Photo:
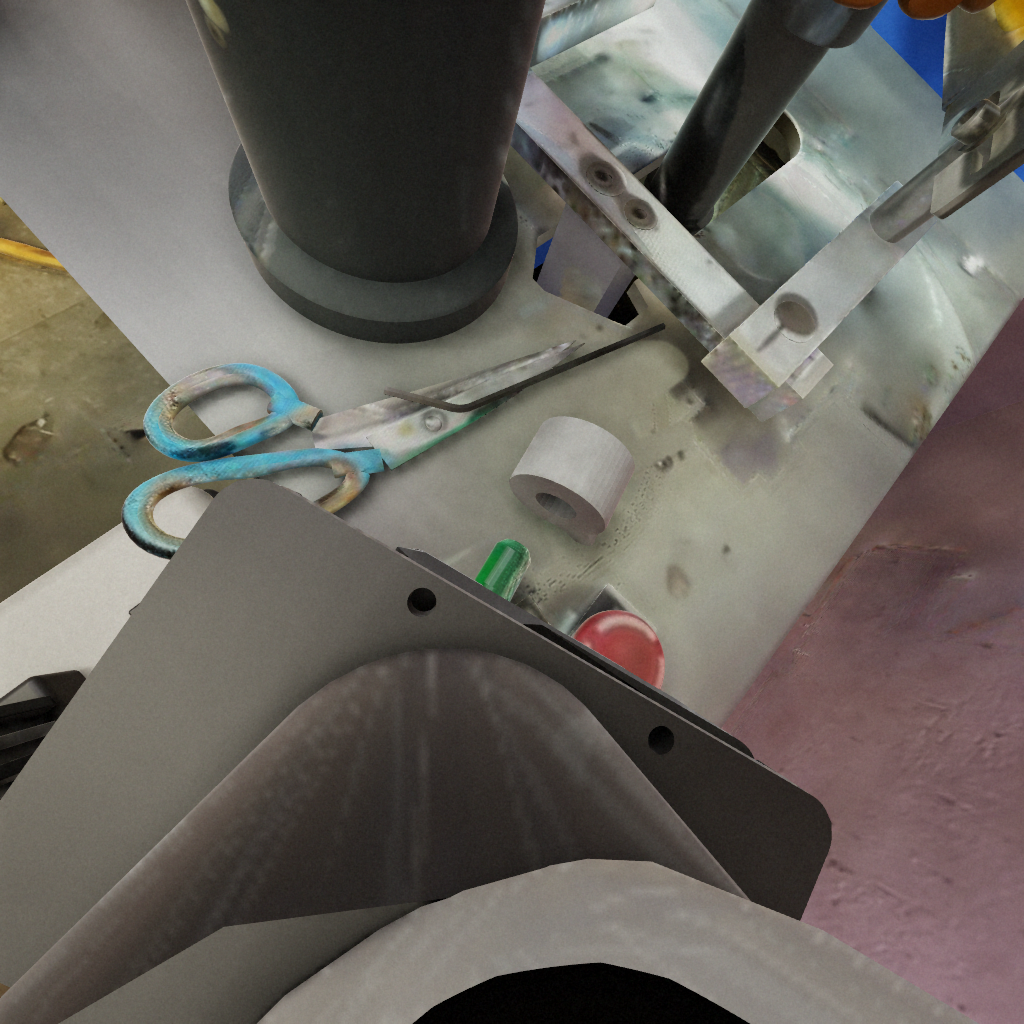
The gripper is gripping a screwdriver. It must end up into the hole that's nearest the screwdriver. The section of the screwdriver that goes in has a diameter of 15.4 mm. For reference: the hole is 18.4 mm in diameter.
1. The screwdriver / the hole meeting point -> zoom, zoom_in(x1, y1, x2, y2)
zoom_in(470, 440, 670, 640)
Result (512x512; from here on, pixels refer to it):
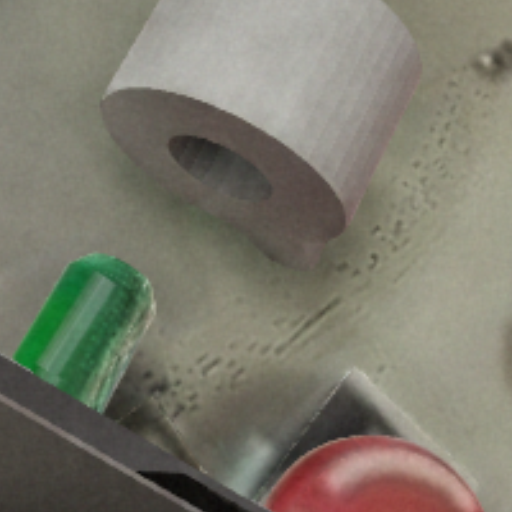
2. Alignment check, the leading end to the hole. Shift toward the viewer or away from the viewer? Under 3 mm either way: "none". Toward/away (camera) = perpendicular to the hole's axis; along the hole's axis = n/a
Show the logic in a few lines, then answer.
Leading end at (123, 266), hole at (219, 169)
Gap along the axis ≈ 22.0 mm
Pushed straight in, it lands at (189, 147)
Its miss has a component of 5.0 px toward the viewer
Scale that way ≈ 2.31 px/mm
Offset = 5.0 / 2.31 = 2.2 mm
Answer: none
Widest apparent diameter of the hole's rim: 116 px
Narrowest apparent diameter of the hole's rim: 42 px
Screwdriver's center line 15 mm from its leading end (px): (75, 352)
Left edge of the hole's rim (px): (168, 141)
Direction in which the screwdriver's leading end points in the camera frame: [0.48, -0.83, 0.30]
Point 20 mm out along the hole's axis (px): (161, 276)
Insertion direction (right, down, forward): [0.48, -0.82, 0.31]
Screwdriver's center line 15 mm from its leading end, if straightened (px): (75, 352)
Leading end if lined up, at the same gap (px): (155, 288)
